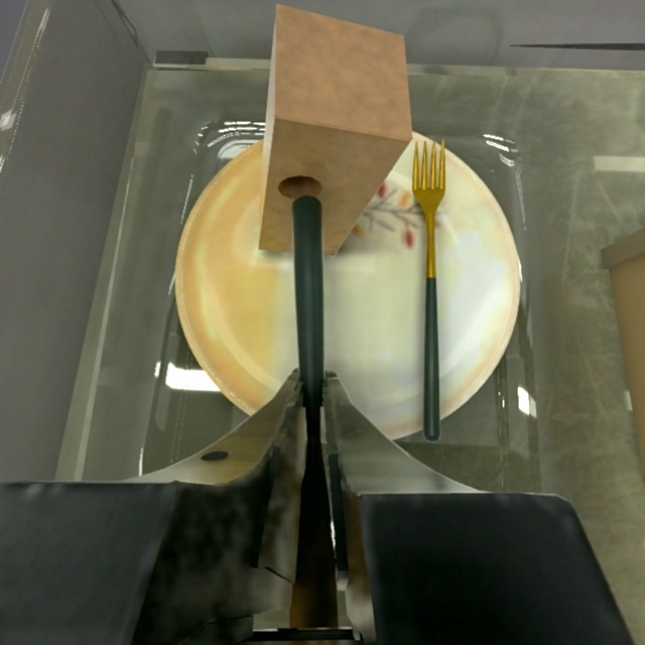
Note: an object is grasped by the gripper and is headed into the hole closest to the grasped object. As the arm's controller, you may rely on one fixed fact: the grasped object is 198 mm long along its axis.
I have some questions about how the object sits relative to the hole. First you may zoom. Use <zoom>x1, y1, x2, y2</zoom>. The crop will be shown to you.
<zoom>220, 180, 380, 340</zoom>
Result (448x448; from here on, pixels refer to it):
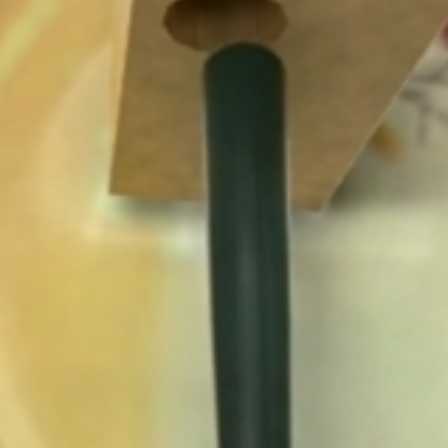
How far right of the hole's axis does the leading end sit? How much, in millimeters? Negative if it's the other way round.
2.7
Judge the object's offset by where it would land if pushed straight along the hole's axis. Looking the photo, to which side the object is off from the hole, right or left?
Right
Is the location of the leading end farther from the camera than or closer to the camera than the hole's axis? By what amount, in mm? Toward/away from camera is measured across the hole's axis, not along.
Farther, 6.1 mm
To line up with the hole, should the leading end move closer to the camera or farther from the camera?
Closer
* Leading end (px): (243, 50)
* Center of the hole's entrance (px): (225, 22)
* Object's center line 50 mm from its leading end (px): (251, 355)
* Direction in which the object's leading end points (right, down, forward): [-0.04, -0.97, 0.24]
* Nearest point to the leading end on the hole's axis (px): (225, 27)
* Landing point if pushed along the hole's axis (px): (243, 46)
